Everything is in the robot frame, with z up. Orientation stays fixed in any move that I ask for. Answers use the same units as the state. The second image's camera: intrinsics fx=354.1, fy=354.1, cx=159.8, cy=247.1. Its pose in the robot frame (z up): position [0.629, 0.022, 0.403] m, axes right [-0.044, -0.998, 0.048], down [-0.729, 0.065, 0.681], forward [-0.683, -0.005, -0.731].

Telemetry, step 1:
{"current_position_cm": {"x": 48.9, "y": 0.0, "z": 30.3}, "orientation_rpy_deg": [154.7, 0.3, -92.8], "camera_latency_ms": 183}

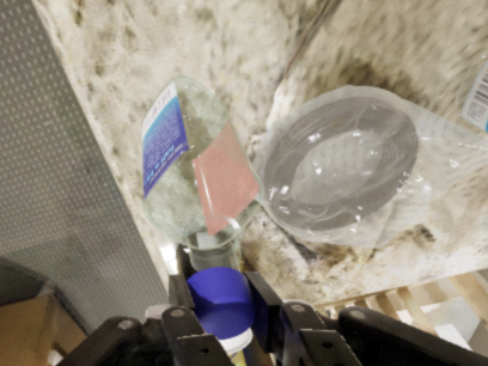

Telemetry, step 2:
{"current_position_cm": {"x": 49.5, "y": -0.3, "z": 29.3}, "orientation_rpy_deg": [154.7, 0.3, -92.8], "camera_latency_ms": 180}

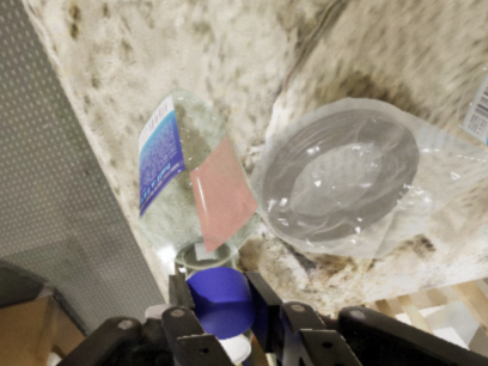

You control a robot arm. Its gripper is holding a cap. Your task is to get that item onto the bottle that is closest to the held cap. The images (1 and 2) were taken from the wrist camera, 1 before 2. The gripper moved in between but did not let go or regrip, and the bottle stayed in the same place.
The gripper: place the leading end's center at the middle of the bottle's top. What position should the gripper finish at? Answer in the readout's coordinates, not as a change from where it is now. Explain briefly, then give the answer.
Now at {"x": 49.5, "y": -0.3, "z": 29.3}
Move by {"x": -0.2, "y": 0.0, "z": -0.7}
x: 49.5 - 0.2 = 49.3
y: -0.3 + 0.0 = -0.3
z: 29.3 - 0.7 = 28.6
Answer: {"x": 49.3, "y": -0.3, "z": 28.6}
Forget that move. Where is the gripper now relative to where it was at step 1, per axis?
{"x": 0.6, "y": -0.3, "z": -1.0}
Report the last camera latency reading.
180 ms
